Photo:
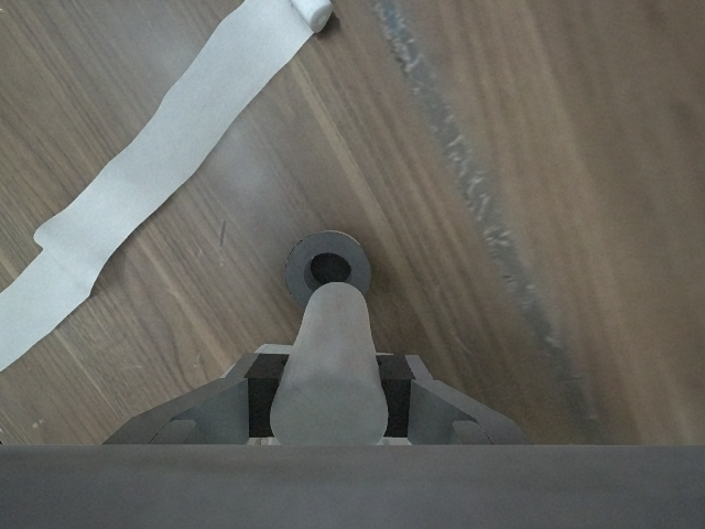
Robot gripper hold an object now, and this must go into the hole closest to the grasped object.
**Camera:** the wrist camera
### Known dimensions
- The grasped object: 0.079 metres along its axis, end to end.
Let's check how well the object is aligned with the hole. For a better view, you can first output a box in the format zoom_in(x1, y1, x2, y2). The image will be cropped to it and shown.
zoom_in(180, 190, 490, 500)
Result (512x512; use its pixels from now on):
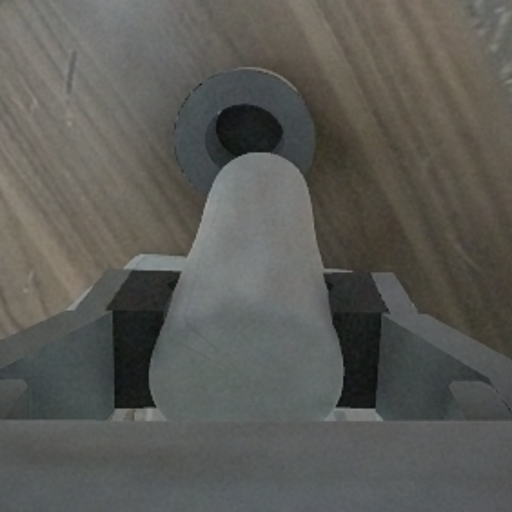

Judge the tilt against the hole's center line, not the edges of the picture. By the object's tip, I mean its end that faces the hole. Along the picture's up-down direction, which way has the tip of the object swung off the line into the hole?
Upward

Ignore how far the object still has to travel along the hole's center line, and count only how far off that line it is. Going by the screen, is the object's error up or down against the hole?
The error is down on the screen.

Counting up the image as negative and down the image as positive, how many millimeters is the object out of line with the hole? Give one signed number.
+11.3 mm

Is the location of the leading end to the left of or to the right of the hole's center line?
right

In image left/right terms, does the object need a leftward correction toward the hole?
Yes
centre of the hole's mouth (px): (244, 140)
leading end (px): (260, 192)
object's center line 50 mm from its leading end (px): (254, 277)
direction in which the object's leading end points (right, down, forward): [-0.03, -0.23, 0.97]
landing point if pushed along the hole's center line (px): (263, 167)
